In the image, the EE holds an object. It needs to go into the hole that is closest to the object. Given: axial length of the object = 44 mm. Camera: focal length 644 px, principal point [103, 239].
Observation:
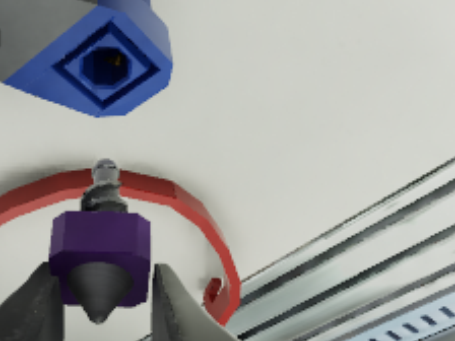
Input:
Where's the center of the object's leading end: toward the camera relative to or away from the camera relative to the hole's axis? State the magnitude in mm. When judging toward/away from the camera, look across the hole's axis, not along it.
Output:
Away, 9.2 mm
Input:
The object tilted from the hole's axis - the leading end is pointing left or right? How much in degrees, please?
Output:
Right, 4 deg
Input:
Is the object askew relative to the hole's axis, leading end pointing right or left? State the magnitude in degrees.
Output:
Right, 4 deg
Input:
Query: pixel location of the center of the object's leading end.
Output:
[106, 165]
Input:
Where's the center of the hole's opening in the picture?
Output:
[105, 68]
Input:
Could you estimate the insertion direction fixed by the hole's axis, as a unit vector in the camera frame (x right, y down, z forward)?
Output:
[-0.03, -0.80, 0.60]
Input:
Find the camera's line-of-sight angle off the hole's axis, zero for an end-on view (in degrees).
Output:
39 deg
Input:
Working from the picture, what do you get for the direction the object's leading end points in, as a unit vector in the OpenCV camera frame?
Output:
[0.04, -0.79, 0.61]
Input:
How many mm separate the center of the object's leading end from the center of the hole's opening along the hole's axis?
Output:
25.2 mm
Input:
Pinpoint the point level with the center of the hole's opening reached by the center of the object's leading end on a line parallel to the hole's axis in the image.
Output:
[102, 96]
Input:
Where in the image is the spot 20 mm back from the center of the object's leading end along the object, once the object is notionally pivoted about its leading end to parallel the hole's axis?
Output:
[109, 230]
